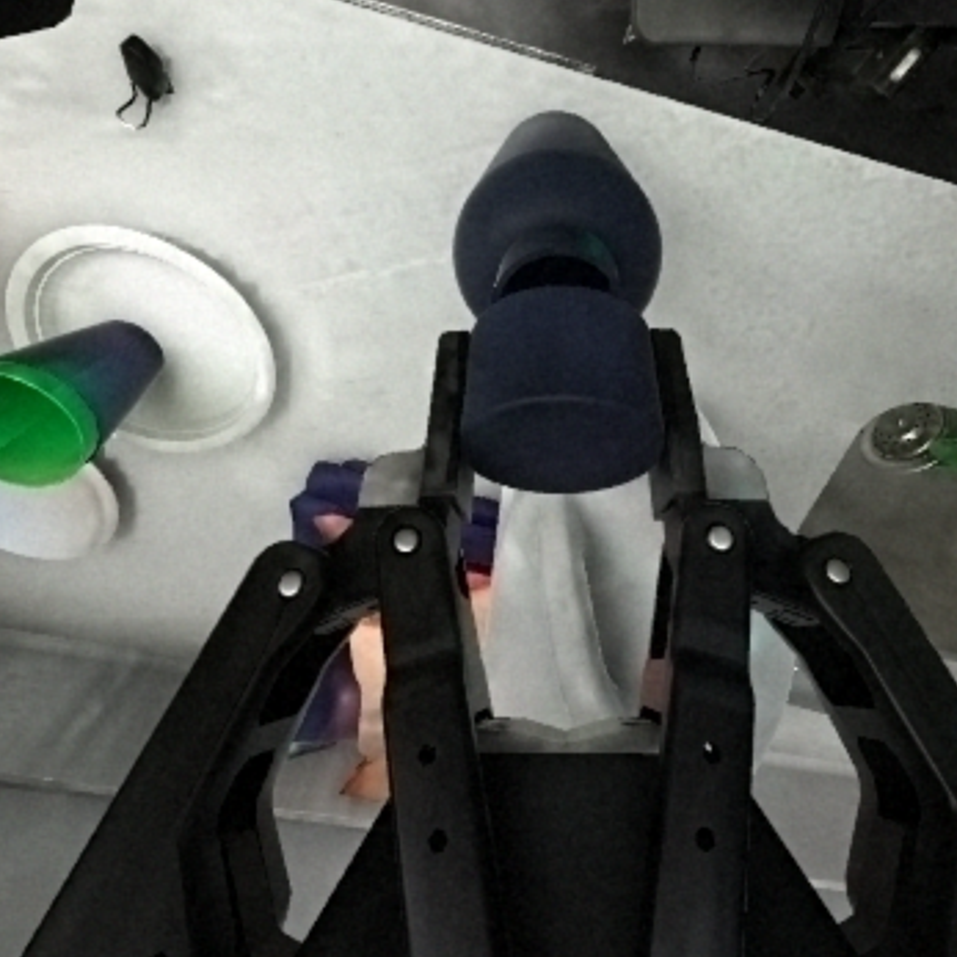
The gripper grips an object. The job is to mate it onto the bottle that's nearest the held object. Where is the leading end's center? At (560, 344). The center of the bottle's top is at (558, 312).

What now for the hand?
Tilt the object's tail end 25 deg closer to the camera, pivoting on its leading end. Then guide it straight on.
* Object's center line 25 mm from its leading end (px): (561, 440)
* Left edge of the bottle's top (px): (489, 314)
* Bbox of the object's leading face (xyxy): [470, 282, 650, 392]
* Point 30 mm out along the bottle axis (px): (559, 370)
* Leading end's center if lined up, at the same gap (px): (559, 344)
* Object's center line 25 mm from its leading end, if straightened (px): (562, 404)
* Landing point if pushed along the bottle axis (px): (559, 313)
